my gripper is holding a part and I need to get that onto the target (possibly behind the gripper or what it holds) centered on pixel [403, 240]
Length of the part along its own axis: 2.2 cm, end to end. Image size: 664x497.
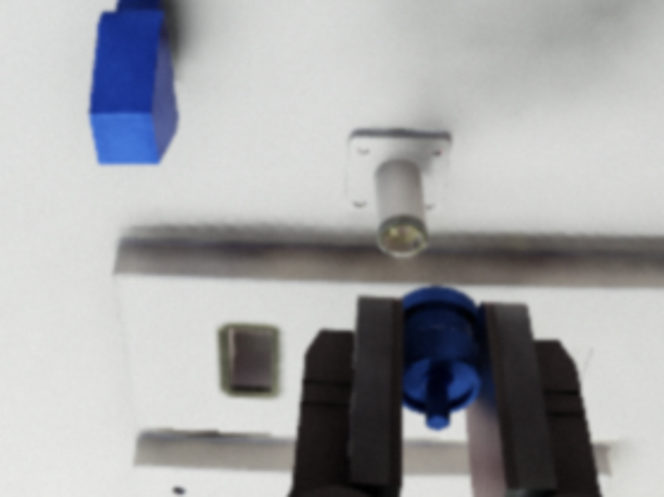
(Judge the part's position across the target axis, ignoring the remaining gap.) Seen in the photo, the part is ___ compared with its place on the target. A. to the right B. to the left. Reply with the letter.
A
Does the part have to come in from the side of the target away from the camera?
Yes
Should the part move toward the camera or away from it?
toward
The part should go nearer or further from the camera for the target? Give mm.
Nearer, 3.2 mm.
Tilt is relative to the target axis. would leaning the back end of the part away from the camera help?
yes
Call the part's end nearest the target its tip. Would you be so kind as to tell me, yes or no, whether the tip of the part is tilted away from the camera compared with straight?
Yes
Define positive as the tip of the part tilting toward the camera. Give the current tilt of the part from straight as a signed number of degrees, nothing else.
-6
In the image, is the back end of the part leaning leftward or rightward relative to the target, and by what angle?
Leftward, 2°
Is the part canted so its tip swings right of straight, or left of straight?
Right
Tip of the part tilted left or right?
Right
